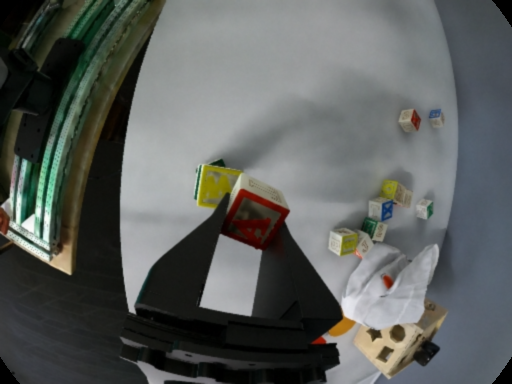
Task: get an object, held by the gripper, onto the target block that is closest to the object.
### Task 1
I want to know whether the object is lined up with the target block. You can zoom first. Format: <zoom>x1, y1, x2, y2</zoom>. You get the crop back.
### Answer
<zoom>180, 100, 330, 250</zoom>
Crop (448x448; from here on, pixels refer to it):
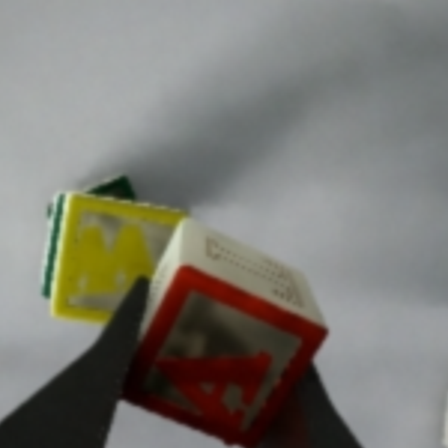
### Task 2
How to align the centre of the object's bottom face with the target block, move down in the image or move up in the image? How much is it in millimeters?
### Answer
up, 7.0 mm
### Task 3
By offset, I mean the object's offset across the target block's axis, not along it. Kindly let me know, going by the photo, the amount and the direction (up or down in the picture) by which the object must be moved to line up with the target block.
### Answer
Up, 7.0 mm
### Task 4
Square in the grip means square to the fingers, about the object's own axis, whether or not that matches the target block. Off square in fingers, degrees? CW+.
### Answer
+9°
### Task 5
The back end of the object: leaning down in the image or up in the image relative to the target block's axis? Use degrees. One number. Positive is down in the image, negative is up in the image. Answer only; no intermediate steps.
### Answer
12
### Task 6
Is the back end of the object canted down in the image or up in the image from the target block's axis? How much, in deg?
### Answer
down, 12°
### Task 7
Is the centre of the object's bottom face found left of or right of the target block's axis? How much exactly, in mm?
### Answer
right, 19.4 mm
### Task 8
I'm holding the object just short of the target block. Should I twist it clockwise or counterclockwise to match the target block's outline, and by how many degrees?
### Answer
Counterclockwise, 14 degrees.
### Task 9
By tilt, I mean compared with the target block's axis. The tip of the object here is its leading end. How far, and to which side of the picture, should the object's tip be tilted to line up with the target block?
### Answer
13° to the left
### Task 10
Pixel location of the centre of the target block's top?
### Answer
(121, 265)
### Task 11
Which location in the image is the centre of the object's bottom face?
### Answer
(215, 300)
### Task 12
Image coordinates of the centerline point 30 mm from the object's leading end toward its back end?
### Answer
(221, 365)
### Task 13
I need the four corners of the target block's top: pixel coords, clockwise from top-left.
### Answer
(69, 192), (192, 213), (172, 333), (50, 318)
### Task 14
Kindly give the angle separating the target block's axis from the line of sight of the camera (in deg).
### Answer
10°
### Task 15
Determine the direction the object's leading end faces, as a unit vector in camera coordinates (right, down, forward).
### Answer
[-0.05, -0.36, 0.93]
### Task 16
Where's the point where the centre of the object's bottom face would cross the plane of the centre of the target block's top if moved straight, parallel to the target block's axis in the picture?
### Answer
(200, 290)
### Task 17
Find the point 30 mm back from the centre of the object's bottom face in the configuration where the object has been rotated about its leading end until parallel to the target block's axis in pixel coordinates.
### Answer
(258, 331)
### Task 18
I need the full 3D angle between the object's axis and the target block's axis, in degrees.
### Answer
18°
